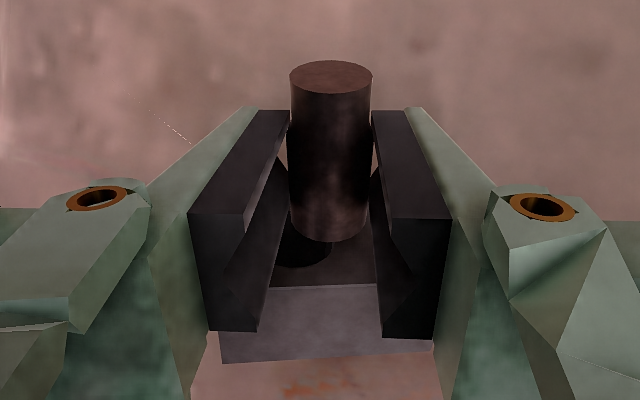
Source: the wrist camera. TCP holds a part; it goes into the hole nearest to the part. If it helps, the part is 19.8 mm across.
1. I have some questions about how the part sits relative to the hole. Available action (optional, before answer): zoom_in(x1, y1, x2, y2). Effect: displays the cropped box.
zoom_in(200, 40, 500, 340)
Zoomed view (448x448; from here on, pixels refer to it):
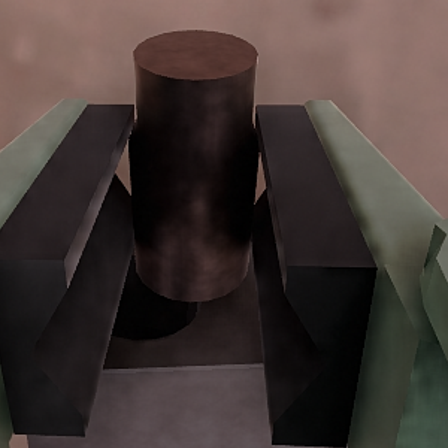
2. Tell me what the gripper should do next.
Swing the part's back end 4° right and 3° away from the camera, pivoting on its leading end. Move the part 9.0 mm left. Then guide it straight in.
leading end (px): (191, 261)
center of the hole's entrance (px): (139, 294)
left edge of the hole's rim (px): (76, 289)
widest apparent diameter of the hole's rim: 126 px
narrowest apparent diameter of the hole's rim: 84 px
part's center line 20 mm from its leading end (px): (193, 165)
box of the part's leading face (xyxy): [135, 226, 248, 302]
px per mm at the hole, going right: 5.4
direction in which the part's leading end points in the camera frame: [0.00, 0.77, 0.64]
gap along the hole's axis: 9.0 mm
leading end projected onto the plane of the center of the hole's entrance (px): (187, 299)
